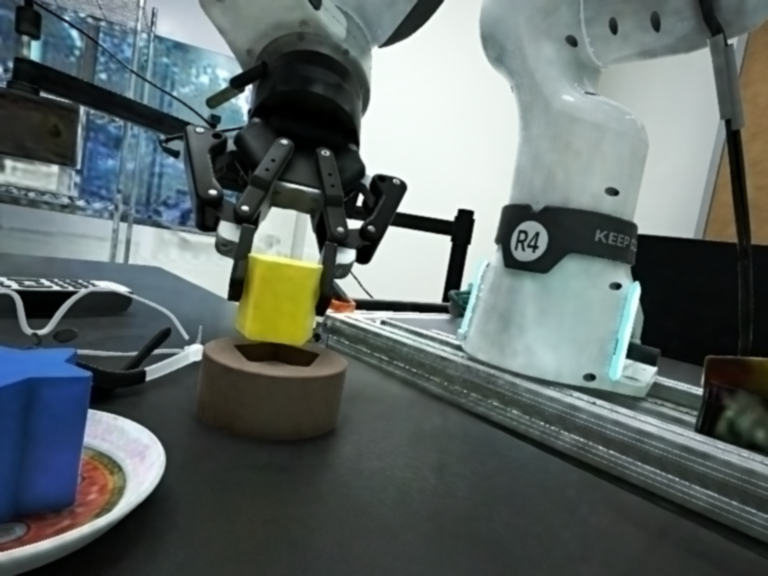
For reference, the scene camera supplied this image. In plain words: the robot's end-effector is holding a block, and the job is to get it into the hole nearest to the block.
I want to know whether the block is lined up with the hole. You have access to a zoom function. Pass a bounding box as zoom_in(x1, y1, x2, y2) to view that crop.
zoom_in(170, 220, 350, 400)
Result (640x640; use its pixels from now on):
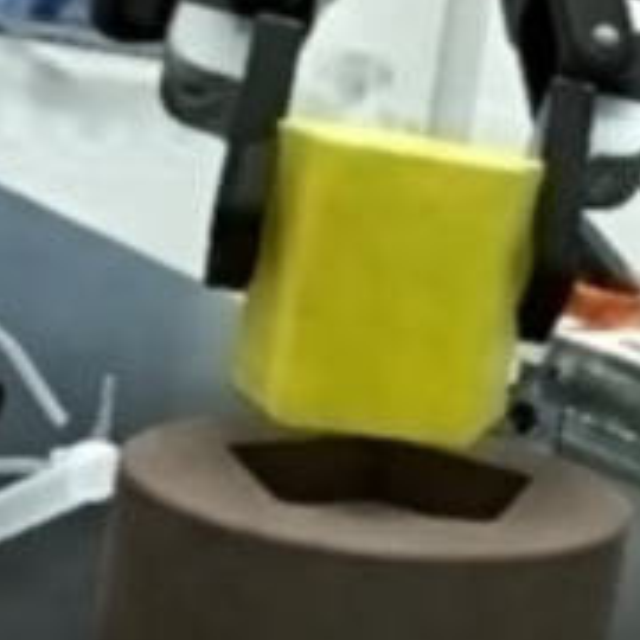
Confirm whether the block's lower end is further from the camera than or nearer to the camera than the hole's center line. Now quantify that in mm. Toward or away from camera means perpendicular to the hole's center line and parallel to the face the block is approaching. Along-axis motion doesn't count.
Further, 2 mm
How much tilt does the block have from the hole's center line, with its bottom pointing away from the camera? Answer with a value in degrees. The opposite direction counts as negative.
0
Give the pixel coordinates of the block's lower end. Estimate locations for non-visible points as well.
[371, 408]
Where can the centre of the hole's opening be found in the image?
[384, 474]
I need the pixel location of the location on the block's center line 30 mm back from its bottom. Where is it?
[404, 208]
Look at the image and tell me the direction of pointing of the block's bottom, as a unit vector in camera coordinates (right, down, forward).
[-0.18, 0.98, 0.09]
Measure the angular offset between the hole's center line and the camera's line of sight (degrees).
75°
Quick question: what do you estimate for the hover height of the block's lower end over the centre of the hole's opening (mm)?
9 mm
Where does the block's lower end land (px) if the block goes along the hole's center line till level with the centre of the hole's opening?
[361, 468]
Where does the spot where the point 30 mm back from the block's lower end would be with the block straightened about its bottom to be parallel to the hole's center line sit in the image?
[401, 207]
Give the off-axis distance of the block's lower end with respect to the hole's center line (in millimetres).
4 mm
